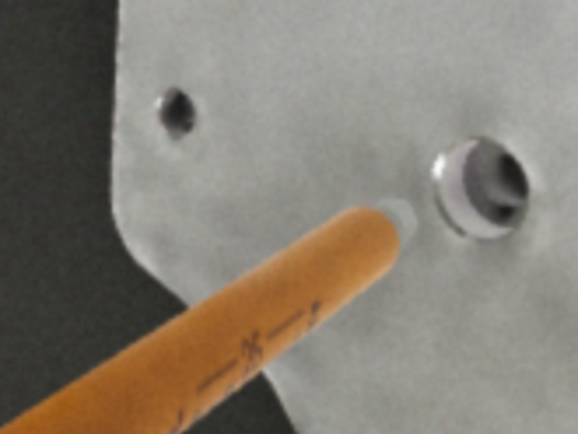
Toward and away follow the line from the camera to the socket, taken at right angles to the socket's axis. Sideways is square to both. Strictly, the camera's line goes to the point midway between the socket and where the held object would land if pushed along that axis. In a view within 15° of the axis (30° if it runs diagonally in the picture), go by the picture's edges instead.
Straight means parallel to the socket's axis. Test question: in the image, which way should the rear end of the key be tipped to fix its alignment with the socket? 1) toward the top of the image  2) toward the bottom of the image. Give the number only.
1

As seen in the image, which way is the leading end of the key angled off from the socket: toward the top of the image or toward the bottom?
top

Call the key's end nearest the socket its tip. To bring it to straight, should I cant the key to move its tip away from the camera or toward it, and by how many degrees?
Tip toward the camera, 11°

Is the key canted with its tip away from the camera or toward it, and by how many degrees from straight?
Tip away from the camera, 11°

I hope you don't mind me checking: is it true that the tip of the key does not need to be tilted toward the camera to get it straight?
No
